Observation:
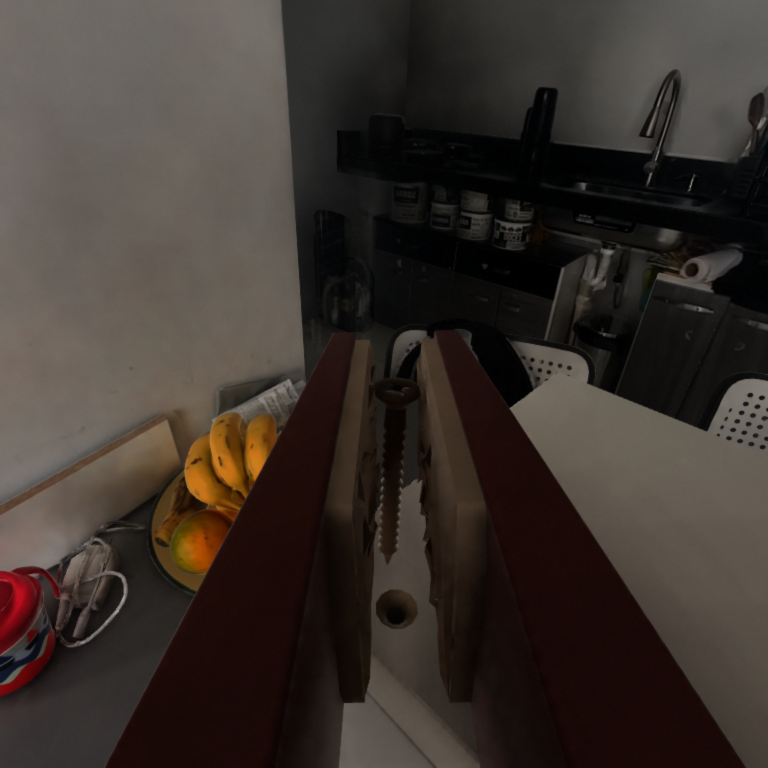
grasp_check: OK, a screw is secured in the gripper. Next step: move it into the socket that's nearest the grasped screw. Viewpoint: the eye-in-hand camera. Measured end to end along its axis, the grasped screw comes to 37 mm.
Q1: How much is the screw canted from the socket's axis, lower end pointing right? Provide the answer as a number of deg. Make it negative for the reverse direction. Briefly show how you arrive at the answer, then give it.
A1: Lower end at (387, 565)
30 mm back along its center line: (395, 426)
If it were straight, that would be at (395, 436)
The difference has a component of 1.3 px left
At about 6.67 px/mm, that's 1.3 / 6.67 = 0.2 mm
Its top leans asin(0.2 / 30) = 0° that way
So: 0
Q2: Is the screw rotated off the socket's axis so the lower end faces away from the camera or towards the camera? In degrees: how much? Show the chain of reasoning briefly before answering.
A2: If it were straight, the screw would be seen about 37° from end-on
It's seen about 42° from end-on
Its top leans 42 - 37 = 5° away from the camera, so its lower end points towards the camera
So: towards, 5 degrees
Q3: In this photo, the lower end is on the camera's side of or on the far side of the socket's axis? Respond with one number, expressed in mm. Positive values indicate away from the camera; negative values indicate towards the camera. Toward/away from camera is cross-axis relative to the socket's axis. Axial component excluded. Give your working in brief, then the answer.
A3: Lower end at (387, 565), socket at (396, 608)
Gap along the axis ≈ 6.6 mm
Pushed straight in, it lands at (385, 588)
Its miss has a component of 19.2 px away from the camera
Scale that way ≈ 4.95 px/mm
Offset = 19.2 / 4.95 = 3.9 mm
So: 3.9
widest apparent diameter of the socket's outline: 36 px
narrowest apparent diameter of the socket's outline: 33 px
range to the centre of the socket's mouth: 9.4 cm
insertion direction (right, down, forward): [-0.04, 0.85, 0.53]
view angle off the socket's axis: 32 degrees
